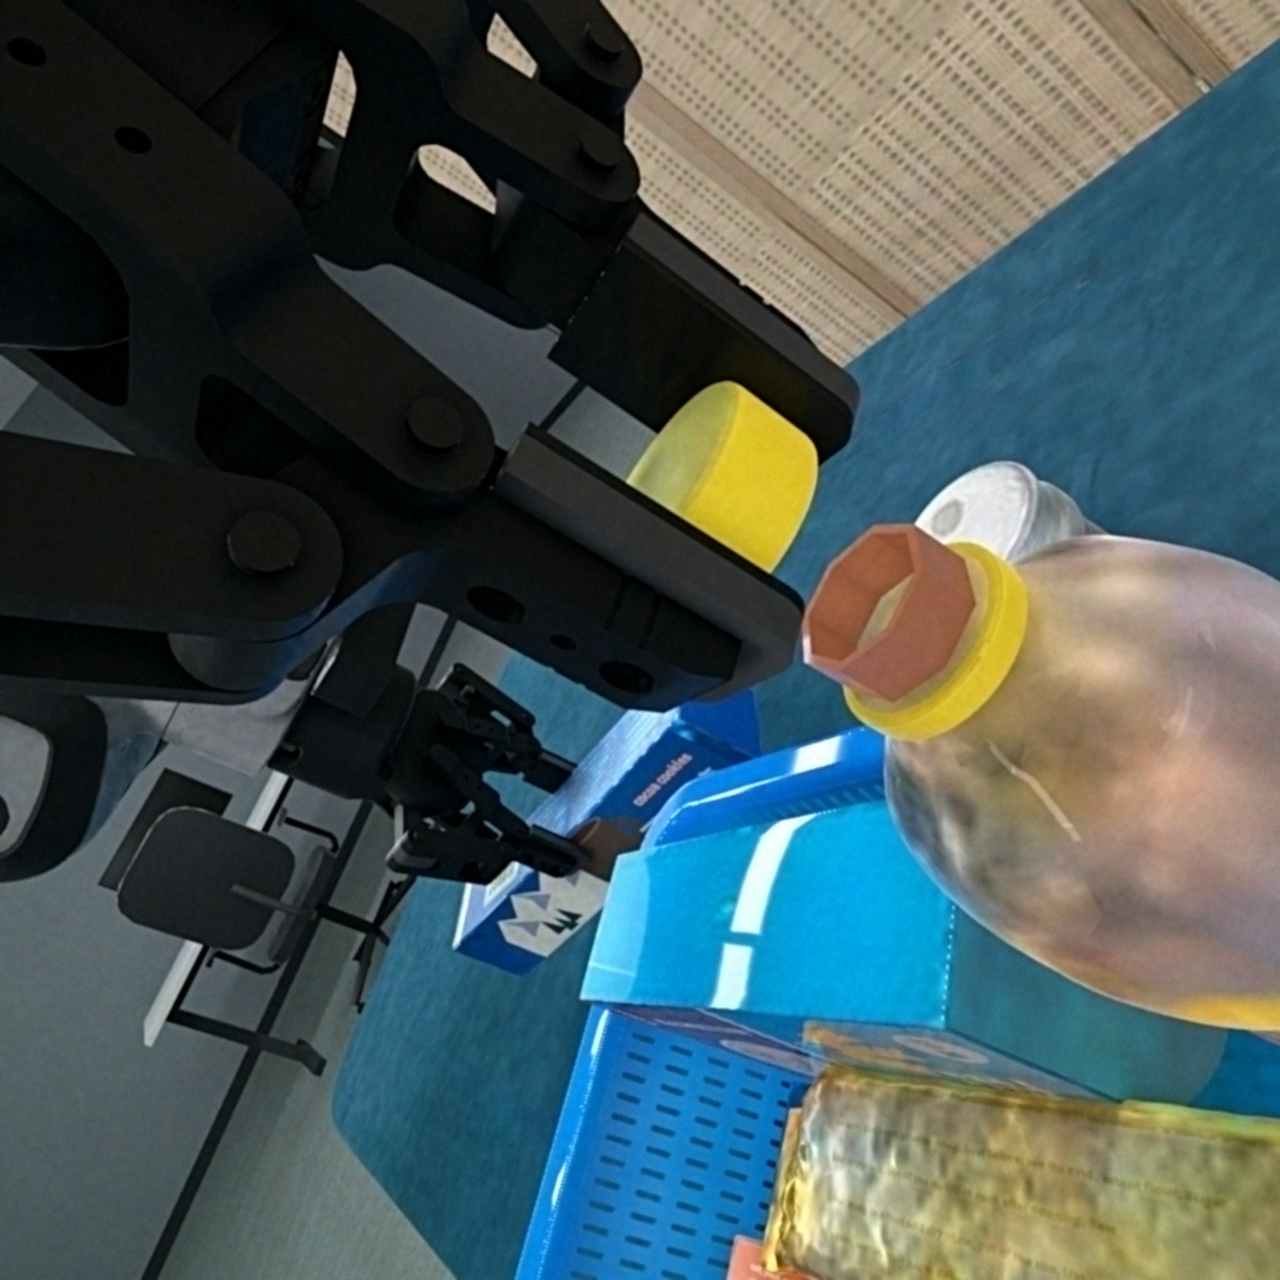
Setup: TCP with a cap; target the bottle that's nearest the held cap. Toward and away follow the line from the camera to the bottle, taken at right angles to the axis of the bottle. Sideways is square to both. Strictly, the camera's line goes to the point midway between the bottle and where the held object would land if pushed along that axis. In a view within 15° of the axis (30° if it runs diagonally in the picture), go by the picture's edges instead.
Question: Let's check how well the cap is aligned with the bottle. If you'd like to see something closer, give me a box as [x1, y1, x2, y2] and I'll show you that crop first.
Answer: [620, 390, 1000, 770]
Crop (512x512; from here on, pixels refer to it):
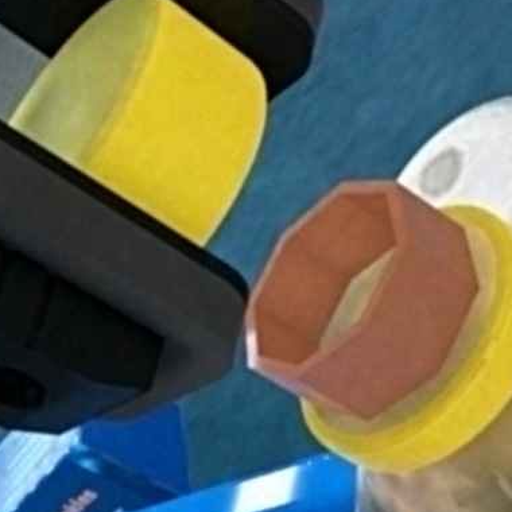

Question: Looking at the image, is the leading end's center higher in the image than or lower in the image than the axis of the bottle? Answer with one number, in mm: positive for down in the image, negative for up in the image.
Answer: 1.5

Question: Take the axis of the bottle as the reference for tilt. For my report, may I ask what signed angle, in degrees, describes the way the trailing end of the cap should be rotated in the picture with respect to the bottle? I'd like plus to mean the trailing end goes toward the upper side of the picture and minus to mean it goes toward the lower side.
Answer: -2°

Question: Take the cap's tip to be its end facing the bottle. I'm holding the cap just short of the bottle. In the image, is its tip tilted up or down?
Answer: Down

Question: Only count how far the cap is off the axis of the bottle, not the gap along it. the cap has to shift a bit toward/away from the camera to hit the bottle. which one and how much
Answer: away, 2.2 mm

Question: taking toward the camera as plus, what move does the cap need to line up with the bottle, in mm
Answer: -2.2 mm

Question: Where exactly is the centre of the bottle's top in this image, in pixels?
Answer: (319, 276)

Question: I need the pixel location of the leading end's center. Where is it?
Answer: (165, 197)

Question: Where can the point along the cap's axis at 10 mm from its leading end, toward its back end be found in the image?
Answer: (83, 141)

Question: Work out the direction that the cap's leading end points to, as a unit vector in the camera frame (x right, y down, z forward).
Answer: [0.81, 0.48, 0.34]

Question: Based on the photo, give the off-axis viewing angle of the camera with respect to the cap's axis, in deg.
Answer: 68°

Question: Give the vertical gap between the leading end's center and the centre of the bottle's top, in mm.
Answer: 20.1 mm

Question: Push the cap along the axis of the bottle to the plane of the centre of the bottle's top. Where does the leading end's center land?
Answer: (320, 294)

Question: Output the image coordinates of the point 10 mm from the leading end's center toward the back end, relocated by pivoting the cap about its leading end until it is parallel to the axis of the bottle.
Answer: (81, 144)
